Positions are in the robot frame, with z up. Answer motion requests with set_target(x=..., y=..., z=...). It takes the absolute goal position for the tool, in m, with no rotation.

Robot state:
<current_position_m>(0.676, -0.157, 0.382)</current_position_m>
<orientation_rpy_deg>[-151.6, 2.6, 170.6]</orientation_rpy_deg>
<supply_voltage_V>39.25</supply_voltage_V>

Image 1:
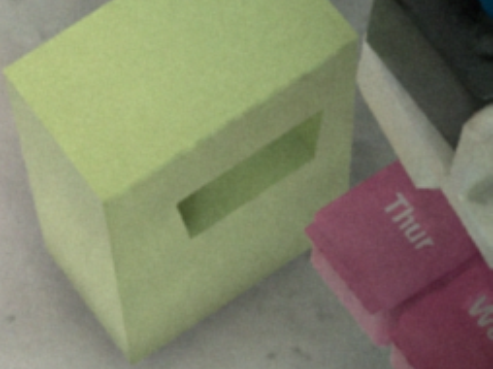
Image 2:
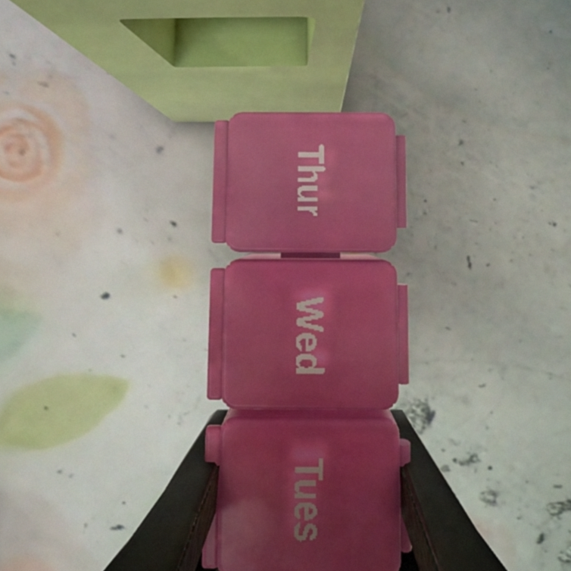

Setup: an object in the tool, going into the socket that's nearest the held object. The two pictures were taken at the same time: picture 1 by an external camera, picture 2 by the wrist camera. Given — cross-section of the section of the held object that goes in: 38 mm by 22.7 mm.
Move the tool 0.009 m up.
set_target(x=0.676, y=-0.157, z=0.391)
